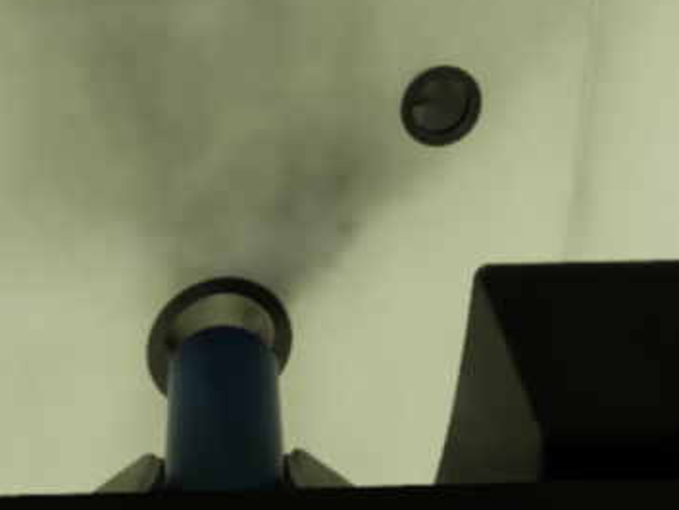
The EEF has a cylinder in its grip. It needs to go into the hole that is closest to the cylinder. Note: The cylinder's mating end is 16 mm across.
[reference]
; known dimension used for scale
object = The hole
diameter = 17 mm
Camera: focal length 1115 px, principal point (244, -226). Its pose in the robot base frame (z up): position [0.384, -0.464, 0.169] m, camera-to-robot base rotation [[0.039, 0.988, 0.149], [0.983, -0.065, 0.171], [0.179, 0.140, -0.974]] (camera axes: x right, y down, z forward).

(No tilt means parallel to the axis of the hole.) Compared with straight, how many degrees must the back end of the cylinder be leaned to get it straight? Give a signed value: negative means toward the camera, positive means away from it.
-1.5°

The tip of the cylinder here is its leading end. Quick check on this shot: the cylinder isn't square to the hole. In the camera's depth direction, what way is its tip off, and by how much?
Toward the camera, 1.5°

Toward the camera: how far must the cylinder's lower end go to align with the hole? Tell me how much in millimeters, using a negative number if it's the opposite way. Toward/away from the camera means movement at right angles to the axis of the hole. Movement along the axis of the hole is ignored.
0

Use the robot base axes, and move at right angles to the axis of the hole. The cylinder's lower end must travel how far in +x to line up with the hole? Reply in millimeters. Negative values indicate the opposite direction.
0

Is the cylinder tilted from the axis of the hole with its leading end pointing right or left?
Right

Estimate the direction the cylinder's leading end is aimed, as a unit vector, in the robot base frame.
[-0.06, 0.16, -0.99]

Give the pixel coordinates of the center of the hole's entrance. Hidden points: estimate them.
(220, 346)

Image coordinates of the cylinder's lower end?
(223, 370)

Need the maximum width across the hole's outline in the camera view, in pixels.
116 px

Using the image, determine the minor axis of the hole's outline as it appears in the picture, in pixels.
100 px

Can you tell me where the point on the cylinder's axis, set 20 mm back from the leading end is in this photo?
(224, 482)

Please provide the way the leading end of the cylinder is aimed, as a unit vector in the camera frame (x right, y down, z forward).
[-0.02, -0.20, 0.98]

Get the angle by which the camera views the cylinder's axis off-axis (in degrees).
39.8 deg

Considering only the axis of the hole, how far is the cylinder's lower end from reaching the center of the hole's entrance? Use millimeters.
5 mm

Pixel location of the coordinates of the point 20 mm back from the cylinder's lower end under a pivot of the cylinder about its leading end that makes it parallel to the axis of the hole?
(248, 472)

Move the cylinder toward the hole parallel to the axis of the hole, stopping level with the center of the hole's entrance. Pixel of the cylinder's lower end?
(218, 348)
